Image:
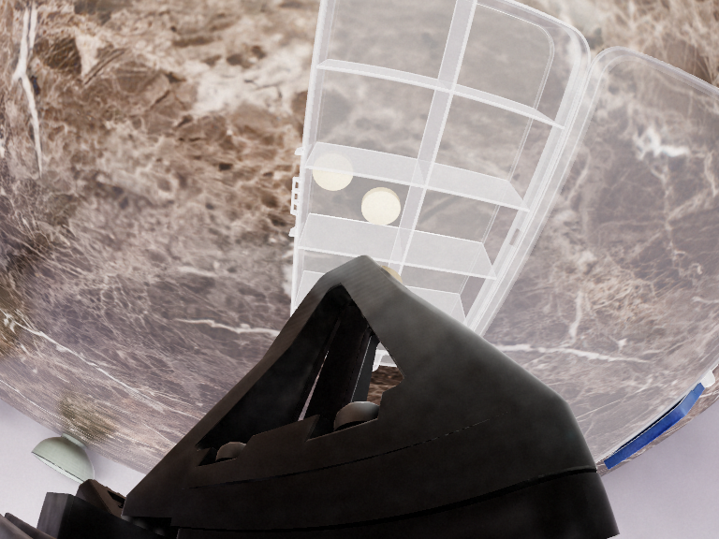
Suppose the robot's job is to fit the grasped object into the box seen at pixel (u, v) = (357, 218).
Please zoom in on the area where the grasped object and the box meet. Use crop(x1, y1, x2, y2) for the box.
crop(220, 90, 510, 380)
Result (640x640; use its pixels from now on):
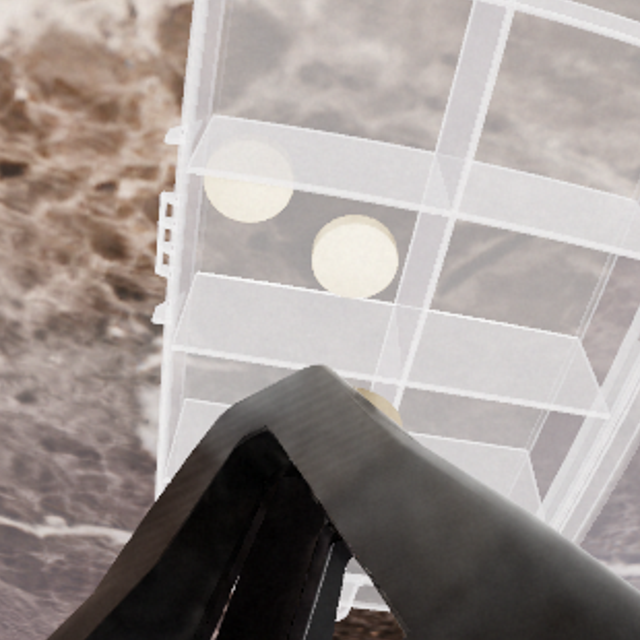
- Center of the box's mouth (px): (302, 284)
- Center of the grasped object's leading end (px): (358, 412)
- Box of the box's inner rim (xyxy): [172, 173, 449, 381]
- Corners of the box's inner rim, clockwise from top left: (186, 173), (449, 217), (400, 381), (172, 345)
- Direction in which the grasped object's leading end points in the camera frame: [0.24, -0.69, 0.68]
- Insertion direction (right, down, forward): [0.04, -0.63, 0.77]
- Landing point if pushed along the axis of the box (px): (357, 393)
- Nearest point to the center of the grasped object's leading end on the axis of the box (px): (300, 301)

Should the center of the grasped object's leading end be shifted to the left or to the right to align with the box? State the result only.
Left

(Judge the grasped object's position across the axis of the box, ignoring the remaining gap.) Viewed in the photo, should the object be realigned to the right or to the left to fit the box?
Left

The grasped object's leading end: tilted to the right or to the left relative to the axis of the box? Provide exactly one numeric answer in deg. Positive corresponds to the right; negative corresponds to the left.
+11

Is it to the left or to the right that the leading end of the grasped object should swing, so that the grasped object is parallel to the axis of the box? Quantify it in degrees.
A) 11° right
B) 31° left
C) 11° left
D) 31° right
C

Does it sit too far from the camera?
Yes.
